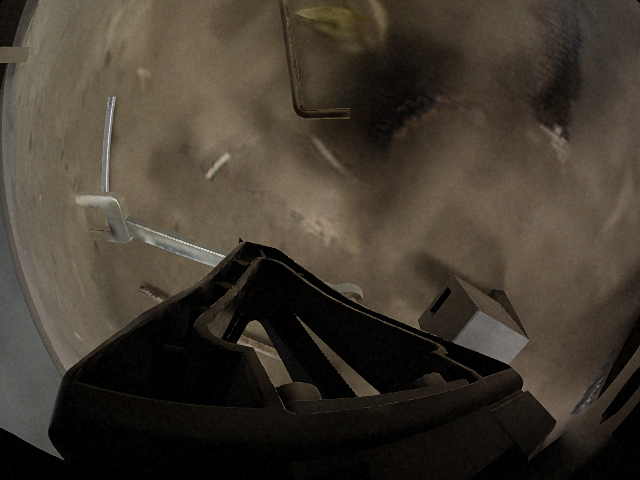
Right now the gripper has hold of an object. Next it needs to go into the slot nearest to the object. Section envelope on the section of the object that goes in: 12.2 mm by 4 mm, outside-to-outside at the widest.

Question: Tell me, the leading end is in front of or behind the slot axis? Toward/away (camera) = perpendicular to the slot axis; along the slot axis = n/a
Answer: in front
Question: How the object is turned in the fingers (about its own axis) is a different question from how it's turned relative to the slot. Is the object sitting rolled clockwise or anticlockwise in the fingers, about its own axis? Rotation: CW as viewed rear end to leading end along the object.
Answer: clockwise
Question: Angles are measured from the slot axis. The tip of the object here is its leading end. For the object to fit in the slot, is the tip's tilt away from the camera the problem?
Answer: Yes
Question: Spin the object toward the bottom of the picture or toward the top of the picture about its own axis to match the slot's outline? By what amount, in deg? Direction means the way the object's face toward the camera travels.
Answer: up, 15°
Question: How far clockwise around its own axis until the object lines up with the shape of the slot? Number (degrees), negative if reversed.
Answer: -15
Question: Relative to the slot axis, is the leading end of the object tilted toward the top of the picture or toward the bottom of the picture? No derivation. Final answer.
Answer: up
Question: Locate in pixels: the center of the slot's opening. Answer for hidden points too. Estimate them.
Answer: [440, 301]
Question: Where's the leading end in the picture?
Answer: [360, 302]
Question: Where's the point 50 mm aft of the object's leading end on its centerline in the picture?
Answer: [225, 262]
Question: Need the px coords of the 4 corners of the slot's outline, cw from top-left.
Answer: [447, 286], [451, 291], [432, 317], [429, 310]
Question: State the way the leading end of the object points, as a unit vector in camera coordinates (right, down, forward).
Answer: [0.91, 0.32, 0.28]
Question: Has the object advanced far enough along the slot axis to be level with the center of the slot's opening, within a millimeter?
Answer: no
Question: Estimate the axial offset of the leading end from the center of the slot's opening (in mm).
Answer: 32.0 mm
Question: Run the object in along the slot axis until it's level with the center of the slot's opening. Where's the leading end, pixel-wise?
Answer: [427, 335]
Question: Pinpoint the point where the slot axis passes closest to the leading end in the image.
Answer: [376, 266]
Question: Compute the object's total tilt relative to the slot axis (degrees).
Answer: 17°
